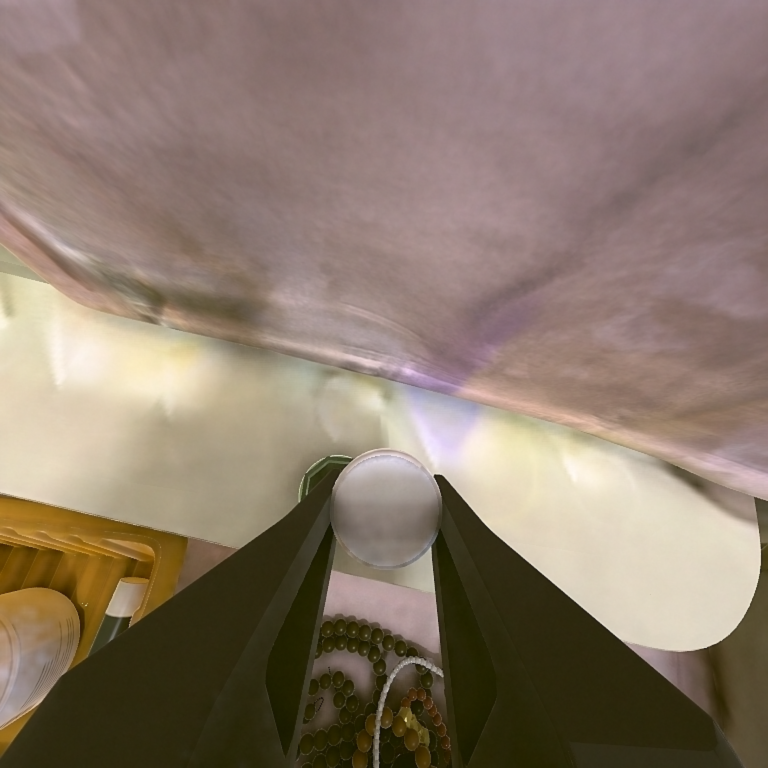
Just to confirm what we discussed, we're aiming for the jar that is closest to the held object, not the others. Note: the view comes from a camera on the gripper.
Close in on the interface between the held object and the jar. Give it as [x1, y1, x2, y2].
[240, 390, 480, 630]
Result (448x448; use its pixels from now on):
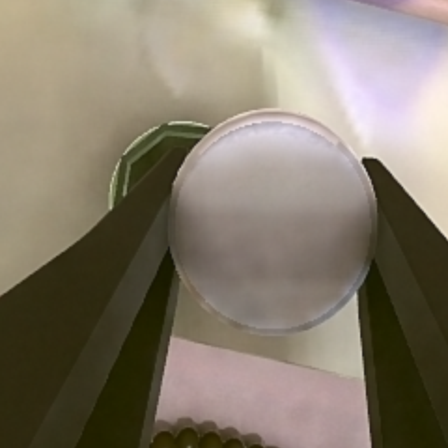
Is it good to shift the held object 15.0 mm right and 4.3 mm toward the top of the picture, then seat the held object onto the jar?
Not yet. That move goes the wrong way. Tilt the held object's tail end 7° right and 12° toward the top of the picture, pivoting on its lower end. Shift the held object 15.0 mm left and 4.3 mm toward the top of the picture. Then push it straight on.
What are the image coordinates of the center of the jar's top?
(181, 190)
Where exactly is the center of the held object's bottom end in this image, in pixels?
(272, 209)
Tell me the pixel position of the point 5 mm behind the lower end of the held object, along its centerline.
(272, 215)
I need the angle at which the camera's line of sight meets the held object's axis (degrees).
10°
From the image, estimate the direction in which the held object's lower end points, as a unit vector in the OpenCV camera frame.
[0.00, 0.18, 0.98]
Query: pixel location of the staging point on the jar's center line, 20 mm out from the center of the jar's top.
(180, 181)
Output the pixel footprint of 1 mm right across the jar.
5.2
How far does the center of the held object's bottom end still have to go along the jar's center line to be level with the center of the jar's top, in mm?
Hard to tell from nearly end-on: roughly 12 to 25 mm. A side view would settle it.
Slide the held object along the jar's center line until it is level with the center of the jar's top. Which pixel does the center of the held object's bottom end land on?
(258, 214)
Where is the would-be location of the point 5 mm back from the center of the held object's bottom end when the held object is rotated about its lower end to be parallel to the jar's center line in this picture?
(276, 208)
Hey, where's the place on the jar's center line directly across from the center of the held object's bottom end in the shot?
(180, 180)
